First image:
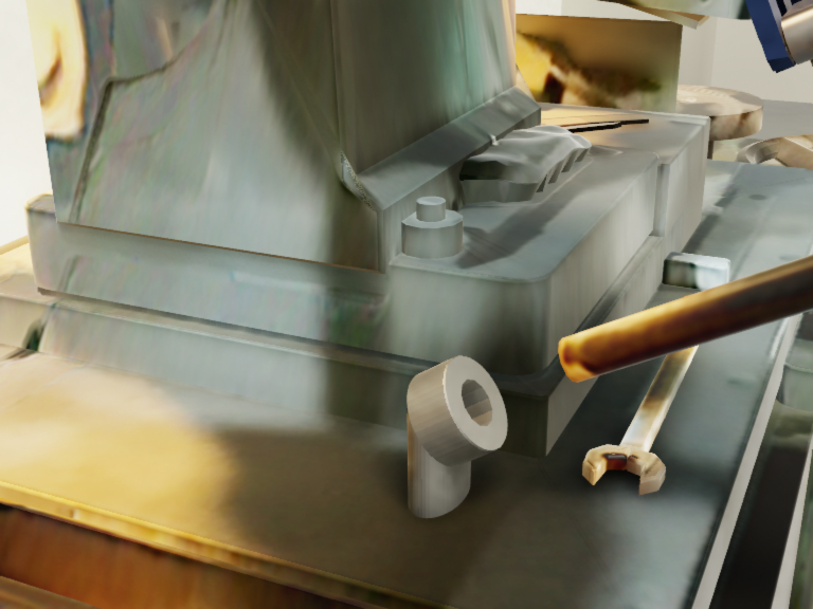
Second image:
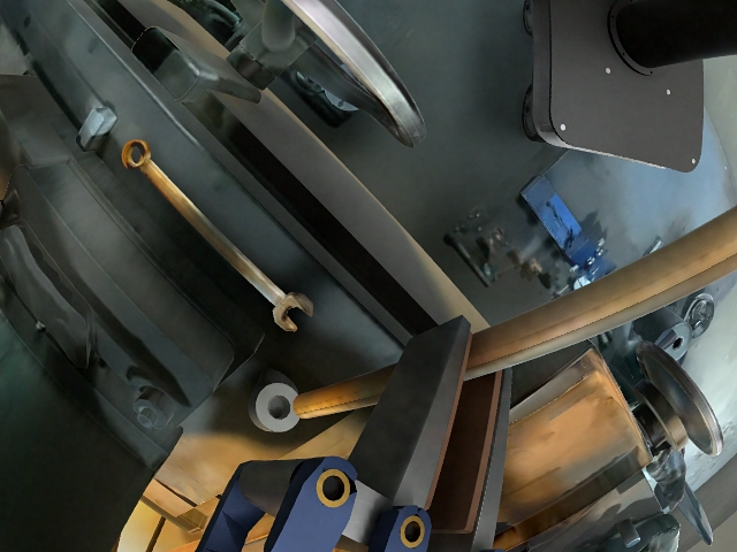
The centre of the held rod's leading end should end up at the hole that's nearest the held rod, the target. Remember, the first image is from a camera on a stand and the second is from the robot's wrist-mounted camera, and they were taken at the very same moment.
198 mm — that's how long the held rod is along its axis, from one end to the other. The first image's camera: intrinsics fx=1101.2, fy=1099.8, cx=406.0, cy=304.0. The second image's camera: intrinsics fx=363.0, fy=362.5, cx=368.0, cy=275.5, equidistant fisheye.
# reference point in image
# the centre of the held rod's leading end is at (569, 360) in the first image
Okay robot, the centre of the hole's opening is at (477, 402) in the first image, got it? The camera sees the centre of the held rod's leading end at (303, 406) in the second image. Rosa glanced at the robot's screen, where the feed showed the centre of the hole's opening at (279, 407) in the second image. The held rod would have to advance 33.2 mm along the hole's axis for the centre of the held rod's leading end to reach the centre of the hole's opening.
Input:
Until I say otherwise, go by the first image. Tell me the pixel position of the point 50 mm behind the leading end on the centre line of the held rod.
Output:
(743, 304)

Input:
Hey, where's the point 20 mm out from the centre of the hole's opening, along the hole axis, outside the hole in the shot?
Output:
(532, 378)

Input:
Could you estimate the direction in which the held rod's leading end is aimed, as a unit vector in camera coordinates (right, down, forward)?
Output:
[-0.80, 0.31, 0.51]

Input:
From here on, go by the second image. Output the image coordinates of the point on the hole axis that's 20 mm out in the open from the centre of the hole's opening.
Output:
(293, 406)

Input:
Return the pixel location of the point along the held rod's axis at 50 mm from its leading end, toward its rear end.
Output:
(364, 390)

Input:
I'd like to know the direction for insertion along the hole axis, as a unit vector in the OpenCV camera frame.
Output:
[-0.59, 0.34, 0.74]

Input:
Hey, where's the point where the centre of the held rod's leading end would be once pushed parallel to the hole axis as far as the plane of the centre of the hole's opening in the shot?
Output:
(279, 408)

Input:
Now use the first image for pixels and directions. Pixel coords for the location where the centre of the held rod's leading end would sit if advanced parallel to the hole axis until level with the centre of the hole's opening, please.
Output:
(475, 401)

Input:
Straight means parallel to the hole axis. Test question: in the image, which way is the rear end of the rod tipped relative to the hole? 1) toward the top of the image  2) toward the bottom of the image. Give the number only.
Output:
2

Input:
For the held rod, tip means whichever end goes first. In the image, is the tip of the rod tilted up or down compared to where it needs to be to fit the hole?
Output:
up

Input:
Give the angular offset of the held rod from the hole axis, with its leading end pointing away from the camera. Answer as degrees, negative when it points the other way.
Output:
-1.7

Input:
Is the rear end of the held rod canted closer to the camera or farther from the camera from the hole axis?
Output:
farther

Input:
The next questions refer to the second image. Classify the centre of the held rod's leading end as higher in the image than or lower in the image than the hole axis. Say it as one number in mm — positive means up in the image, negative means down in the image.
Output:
-0.6
